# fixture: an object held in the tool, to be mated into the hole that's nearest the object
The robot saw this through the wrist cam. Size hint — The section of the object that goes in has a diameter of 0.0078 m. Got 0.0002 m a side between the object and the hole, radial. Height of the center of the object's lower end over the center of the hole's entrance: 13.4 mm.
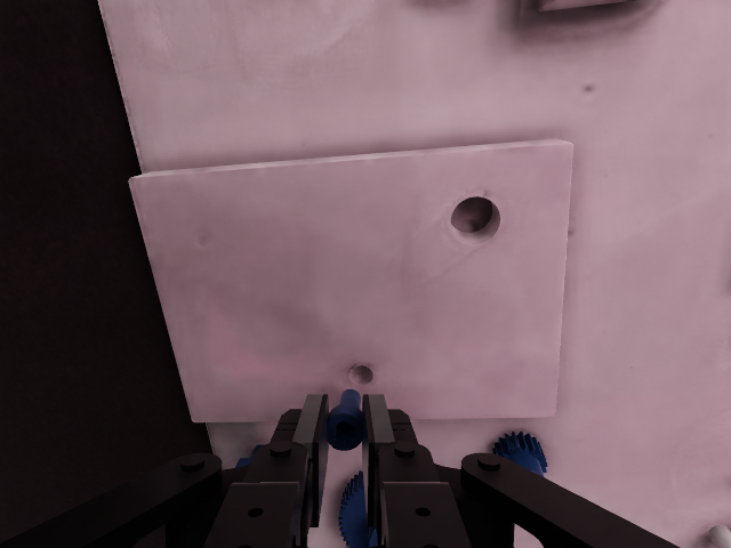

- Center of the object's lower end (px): [350, 398]
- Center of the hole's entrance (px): [361, 375]
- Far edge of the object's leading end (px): [348, 408]
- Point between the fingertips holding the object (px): [345, 432]
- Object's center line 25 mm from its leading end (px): [344, 430]
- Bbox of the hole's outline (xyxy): [351, 366, 372, 384]
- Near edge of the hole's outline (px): [363, 366]
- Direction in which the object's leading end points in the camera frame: [0.05, -0.12, 0.99]
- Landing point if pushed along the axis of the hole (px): [354, 378]
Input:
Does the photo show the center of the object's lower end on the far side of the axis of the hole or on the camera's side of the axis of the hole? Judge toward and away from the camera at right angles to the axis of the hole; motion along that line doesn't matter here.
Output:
Far side
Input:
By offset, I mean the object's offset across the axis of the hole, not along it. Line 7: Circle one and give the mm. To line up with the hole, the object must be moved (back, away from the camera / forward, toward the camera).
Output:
Forward, toward the camera, 1.8 mm
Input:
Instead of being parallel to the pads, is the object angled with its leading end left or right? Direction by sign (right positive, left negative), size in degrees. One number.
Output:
4
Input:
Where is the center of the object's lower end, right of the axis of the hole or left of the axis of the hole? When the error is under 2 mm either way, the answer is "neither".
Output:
Left
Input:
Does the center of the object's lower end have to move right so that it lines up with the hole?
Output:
Yes
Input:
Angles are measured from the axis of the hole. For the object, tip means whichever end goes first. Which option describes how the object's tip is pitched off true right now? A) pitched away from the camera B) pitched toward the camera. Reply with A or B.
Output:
A
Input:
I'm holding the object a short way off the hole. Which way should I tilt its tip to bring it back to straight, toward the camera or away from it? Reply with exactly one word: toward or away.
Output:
toward
